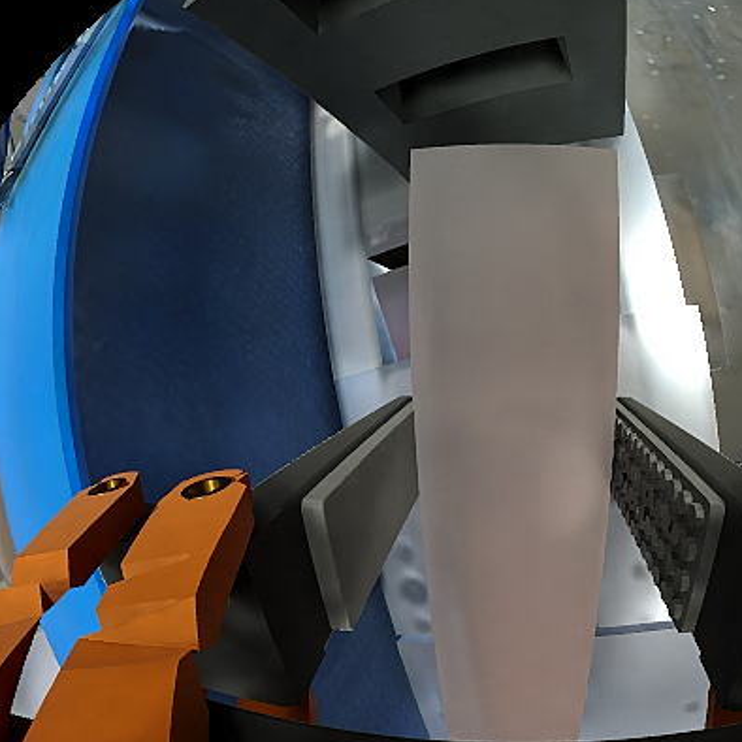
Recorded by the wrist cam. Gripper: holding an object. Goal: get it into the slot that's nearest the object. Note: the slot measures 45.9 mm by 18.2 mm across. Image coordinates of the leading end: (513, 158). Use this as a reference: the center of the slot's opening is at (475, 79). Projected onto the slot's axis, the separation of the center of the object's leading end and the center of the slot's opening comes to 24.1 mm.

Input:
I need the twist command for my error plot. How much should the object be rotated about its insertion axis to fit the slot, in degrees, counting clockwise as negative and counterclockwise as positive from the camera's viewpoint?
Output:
11°
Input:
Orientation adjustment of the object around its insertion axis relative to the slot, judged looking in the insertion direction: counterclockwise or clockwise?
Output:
counterclockwise
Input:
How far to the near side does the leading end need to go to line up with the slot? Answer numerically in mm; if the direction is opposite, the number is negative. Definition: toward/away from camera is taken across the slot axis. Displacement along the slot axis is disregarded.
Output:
+5.9
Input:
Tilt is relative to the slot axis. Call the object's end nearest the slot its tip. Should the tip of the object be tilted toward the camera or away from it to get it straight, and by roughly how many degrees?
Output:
Away from the camera, 8°
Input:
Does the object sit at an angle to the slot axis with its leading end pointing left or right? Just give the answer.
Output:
Right
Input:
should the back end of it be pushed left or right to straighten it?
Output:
right
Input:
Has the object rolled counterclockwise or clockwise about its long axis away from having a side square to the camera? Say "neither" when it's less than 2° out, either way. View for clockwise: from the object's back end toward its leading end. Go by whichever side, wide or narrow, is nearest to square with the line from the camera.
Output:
neither
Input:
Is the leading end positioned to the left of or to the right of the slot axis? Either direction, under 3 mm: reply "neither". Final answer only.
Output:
Right
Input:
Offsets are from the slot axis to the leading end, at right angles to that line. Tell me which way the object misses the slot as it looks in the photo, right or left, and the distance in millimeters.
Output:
Right, 4.7 millimeters
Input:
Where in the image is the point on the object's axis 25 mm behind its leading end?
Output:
(514, 254)
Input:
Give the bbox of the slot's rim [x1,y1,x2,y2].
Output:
[373, 35, 572, 125]
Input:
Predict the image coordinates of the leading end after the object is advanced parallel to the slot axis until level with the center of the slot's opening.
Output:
(497, 89)
